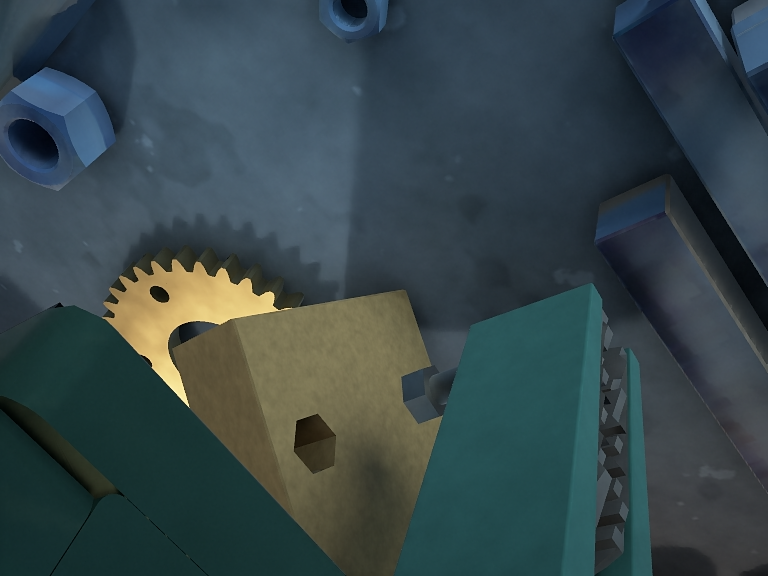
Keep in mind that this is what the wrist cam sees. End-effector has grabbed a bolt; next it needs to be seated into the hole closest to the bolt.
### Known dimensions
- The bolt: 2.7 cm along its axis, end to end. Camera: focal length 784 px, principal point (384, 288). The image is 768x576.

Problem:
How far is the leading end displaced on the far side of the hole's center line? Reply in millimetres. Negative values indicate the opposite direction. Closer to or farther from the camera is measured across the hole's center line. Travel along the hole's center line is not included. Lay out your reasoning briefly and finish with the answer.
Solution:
Leading end at (415, 398), hole at (315, 443)
Gap along the axis ≈ 27.4 mm
Pushed straight in, it lands at (323, 427)
Its miss has a component of 11.5 px further from the camera
Scale that way ≈ 3.34 px/mm
Offset = 11.5 / 3.34 = 3.4 mm
Final answer: 3.4
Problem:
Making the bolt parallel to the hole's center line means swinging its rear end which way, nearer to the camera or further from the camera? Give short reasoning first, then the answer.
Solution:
If it were straight, the bolt would be seen about 51° from end-on
It's seen about 63° from end-on
Its rear end leans 63 - 51 = 12° further from the camera, so its leading end points nearer to the camera
Final answer: nearer
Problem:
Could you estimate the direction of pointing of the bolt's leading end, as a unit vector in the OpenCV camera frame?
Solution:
[-0.82, 0.37, 0.44]
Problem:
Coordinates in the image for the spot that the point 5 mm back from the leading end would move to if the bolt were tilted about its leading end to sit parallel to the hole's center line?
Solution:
(435, 391)
